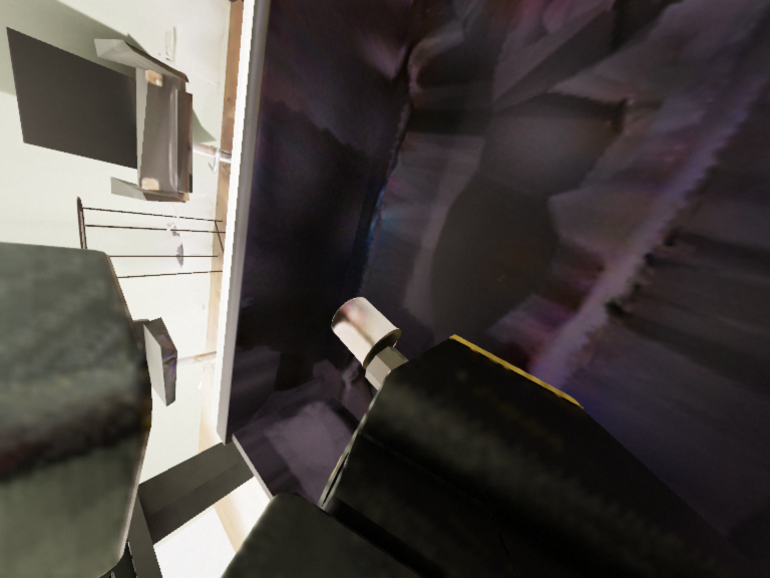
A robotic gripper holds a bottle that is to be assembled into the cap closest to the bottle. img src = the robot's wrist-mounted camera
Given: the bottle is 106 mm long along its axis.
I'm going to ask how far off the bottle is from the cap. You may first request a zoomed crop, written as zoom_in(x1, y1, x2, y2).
zoom_in(310, 310, 420, 420)
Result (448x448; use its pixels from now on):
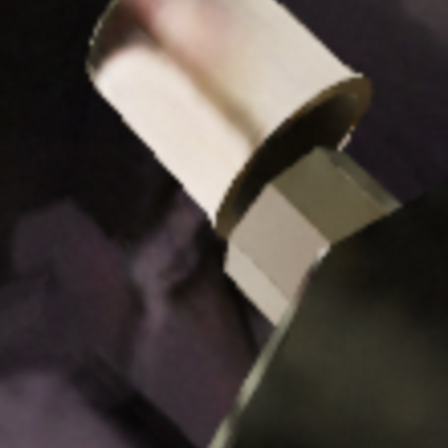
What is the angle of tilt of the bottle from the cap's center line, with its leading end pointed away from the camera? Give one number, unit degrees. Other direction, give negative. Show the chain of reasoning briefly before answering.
If it were straight, the bottle would be seen about 74° from end-on
It's seen about 69° from end-on
Its rear end leans 74 - 69 = 5° closer to the camera, so its leading end points farther from the camera
=> 5
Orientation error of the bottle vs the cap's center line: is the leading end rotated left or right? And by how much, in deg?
2° left
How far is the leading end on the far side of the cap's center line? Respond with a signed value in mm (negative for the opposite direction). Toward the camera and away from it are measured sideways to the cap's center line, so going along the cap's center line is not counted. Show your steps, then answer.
Leading end at (284, 209), cap at (296, 157)
Gap along the axis ≈ 3.5 mm
Pushed straight in, it lands at (262, 185)
Its miss has a component of 4.7 px closer to the camera
Scale that way ≈ 2.8 px/mm
Offset = 4.7 / 2.8 = 1.7 mm
=> -1.7
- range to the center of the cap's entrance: 11.3 cm
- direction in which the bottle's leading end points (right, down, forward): [-0.68, -0.52, 0.51]
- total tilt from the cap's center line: 5°
